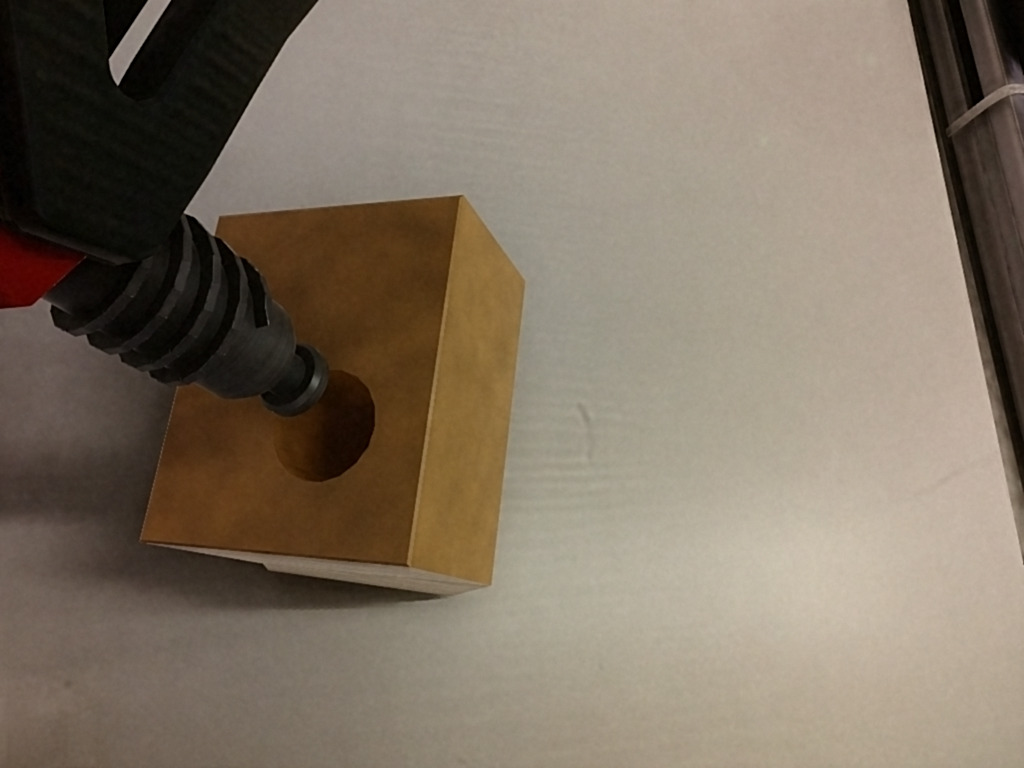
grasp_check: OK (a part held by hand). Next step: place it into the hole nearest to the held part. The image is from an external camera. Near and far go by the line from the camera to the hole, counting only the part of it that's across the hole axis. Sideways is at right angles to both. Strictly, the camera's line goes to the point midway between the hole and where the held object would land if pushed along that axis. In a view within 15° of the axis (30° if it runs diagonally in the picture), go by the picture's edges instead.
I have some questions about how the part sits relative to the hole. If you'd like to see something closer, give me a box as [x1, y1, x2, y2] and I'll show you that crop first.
[0, 120, 550, 670]
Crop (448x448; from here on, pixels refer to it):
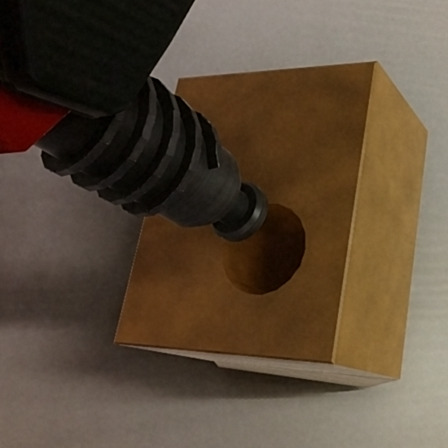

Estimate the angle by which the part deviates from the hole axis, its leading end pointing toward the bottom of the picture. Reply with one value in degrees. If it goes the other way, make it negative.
3.5
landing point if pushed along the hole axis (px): (287, 238)

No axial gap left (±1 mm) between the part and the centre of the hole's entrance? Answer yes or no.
no
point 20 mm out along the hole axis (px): (208, 221)

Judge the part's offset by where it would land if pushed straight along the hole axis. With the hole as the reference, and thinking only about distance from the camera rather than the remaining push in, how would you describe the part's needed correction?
Further from the camera

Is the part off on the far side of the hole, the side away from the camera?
No
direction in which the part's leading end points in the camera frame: [0.37, 0.40, 0.84]
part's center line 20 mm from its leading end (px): (173, 168)
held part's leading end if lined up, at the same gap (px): (217, 225)
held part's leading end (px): (244, 215)

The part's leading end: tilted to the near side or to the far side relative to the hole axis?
near side
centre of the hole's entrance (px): (263, 248)
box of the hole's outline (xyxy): [223, 203, 305, 294]
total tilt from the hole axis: 6.7°
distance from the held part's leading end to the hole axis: 6 mm
